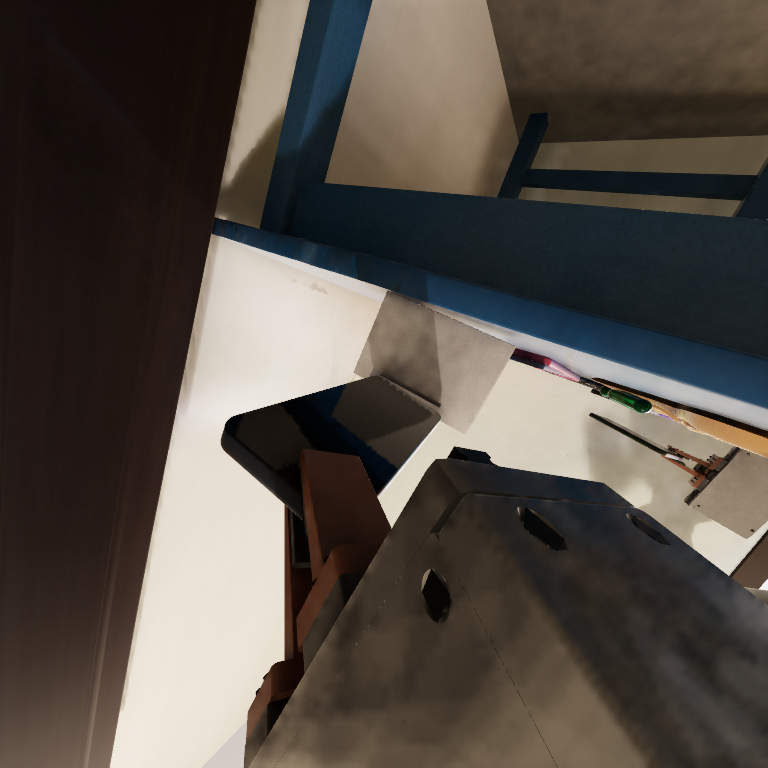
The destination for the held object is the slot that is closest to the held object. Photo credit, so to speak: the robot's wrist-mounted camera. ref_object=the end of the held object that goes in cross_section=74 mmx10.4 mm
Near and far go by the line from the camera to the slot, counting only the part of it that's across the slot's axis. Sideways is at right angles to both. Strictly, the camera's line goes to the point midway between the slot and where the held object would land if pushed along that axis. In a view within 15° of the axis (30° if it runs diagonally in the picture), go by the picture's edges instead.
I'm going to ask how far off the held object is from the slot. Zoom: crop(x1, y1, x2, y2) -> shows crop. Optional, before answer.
crop(160, 290, 450, 580)
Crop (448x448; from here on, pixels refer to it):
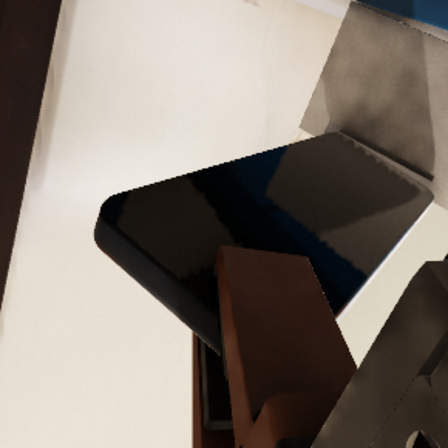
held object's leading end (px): (382, 167)
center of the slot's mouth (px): (376, 154)
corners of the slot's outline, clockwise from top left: (329, 119), (435, 176), (426, 192), (323, 135)
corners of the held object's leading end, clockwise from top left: (344, 134), (430, 188), (422, 202), (337, 148)
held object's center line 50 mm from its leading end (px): (349, 187)
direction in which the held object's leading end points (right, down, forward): [0.40, -0.15, 0.90]
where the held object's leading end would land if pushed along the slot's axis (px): (383, 167)
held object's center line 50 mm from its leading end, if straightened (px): (353, 182)
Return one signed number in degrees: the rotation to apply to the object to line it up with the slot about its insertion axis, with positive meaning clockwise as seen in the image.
-3
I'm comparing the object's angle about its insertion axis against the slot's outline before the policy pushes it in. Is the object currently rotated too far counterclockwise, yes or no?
No.
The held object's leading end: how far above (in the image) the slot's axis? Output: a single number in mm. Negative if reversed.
-8.6
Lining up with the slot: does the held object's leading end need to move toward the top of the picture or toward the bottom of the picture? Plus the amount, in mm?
up, 8.6 mm
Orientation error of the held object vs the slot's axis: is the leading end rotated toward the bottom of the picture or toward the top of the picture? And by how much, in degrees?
up, 1°
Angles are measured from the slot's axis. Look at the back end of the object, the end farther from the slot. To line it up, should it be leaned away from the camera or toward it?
Toward it
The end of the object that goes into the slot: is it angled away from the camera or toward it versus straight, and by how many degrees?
Toward the camera, 3°
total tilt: 3°
